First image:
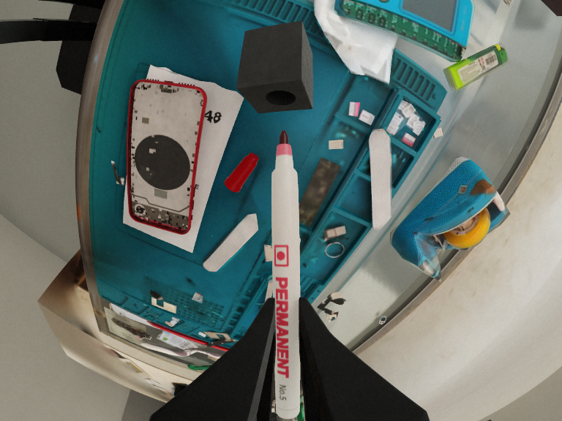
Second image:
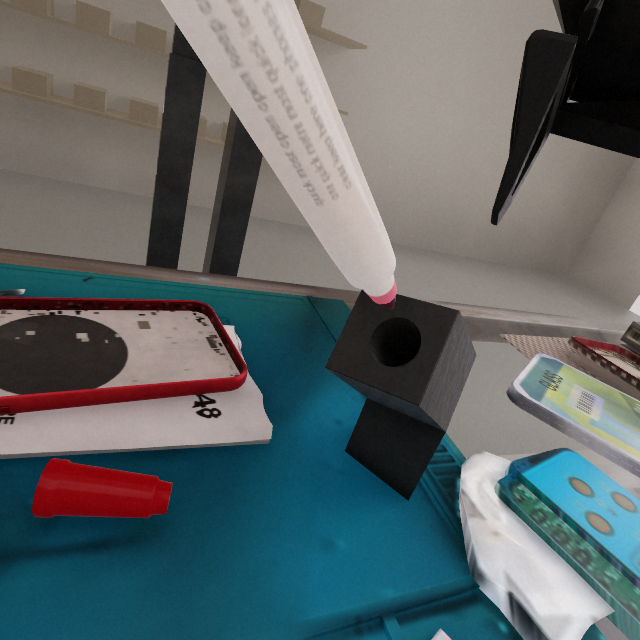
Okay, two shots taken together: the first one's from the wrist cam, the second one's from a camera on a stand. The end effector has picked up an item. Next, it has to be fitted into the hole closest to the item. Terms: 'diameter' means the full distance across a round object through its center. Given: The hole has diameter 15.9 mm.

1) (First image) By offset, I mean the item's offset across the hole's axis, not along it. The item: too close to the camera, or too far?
Too close

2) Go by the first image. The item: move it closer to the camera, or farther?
Farther

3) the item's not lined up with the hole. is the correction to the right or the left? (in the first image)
to the left

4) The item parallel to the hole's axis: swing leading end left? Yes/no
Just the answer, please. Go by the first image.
no

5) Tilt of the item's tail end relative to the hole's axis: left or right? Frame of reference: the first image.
right

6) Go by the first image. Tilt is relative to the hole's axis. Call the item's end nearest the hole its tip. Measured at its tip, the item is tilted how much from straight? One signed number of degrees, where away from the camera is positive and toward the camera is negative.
+2°

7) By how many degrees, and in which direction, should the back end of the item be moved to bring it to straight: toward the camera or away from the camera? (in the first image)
2°, away from the camera
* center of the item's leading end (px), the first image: [283, 130]
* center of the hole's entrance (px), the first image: [280, 98]
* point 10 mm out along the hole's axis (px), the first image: [279, 114]
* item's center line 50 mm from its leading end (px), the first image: [285, 235]
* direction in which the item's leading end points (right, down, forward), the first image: [-0.02, -0.99, 0.11]
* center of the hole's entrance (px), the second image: [394, 341]
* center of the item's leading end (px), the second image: [390, 306]
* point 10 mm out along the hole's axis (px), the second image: [385, 329]
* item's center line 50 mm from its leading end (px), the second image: [325, 180]
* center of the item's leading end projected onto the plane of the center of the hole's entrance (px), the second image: [410, 334]
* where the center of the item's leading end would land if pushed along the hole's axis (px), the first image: [285, 94]
